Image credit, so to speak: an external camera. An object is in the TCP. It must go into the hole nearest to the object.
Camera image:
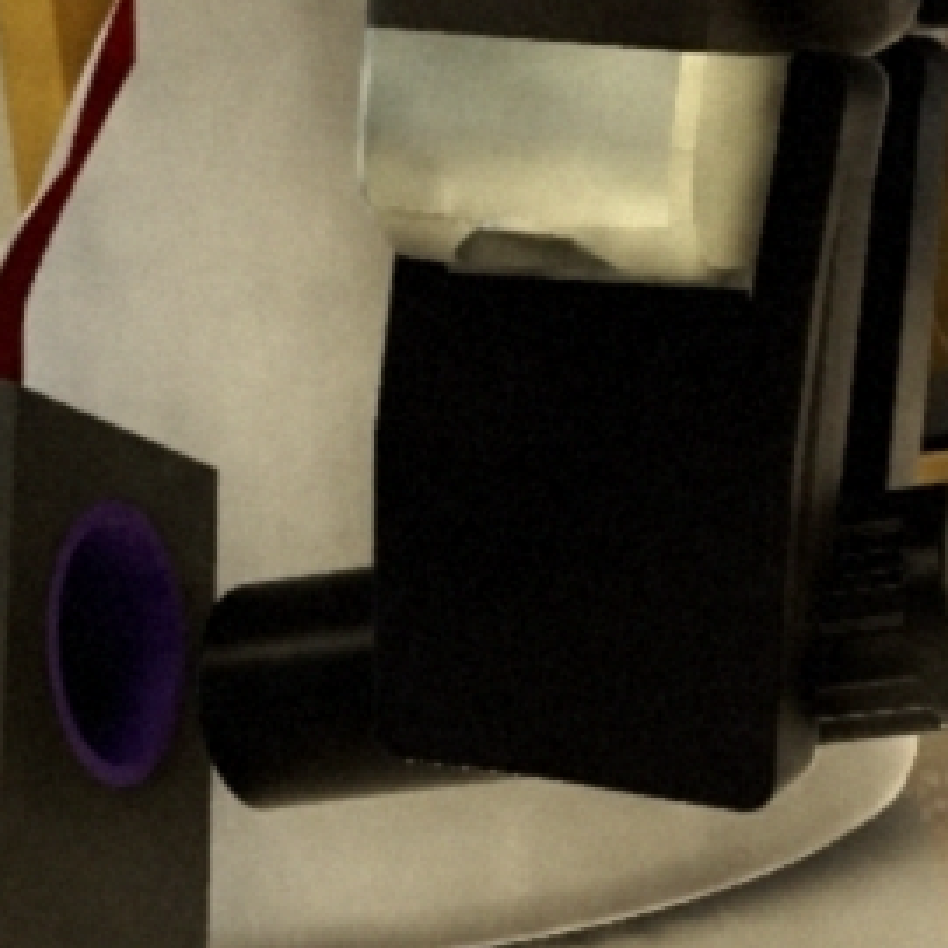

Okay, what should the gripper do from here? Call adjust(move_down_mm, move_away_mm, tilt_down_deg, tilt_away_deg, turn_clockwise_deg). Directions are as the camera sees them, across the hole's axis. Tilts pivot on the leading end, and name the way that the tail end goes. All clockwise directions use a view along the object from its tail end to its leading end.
adjust(-3.5, -6.5, 3, 4, 0)
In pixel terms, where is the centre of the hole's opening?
[119, 641]
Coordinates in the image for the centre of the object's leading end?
[253, 697]
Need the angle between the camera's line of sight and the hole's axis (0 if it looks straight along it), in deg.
62
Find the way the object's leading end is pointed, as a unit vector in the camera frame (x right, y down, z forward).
[-0.94, 0.16, 0.30]
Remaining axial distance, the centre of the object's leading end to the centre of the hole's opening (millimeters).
5 mm
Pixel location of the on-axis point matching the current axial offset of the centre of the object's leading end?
[197, 636]
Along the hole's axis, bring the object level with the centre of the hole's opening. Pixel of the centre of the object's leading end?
[178, 702]
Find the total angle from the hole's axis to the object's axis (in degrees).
5
